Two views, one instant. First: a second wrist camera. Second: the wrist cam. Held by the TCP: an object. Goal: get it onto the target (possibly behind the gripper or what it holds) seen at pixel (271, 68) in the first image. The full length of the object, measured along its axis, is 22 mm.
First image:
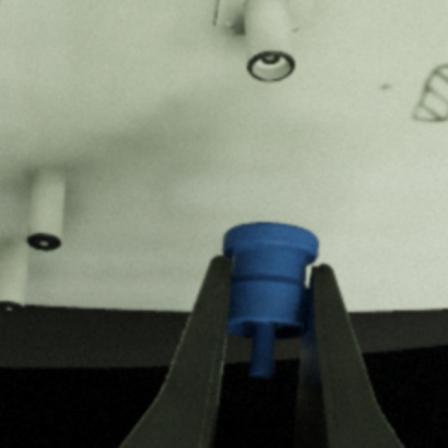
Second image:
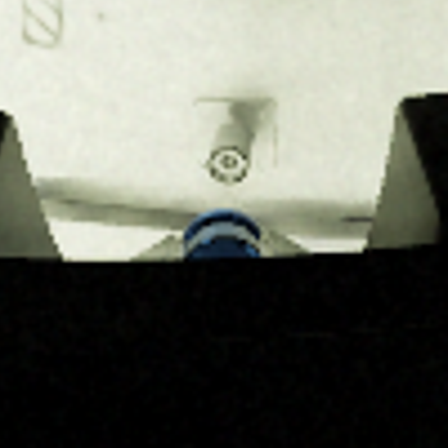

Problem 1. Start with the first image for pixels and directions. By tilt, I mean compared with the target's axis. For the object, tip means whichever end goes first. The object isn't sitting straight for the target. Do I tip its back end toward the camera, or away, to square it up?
Toward

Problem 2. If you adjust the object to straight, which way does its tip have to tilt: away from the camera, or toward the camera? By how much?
Away from the camera, 10 degrees

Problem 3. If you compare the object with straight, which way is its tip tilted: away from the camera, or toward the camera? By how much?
Toward the camera, 10 degrees

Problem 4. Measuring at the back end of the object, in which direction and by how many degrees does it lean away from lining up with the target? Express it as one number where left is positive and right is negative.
+7°

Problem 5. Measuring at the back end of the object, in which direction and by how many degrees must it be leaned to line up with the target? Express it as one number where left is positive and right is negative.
-7°

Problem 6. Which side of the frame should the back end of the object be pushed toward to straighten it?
Right

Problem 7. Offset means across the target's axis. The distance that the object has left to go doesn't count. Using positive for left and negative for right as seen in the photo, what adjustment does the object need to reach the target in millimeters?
-2.1 mm

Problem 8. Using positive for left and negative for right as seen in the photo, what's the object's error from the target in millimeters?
+2.1 mm

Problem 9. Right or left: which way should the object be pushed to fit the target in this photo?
It should be pushed to the right.
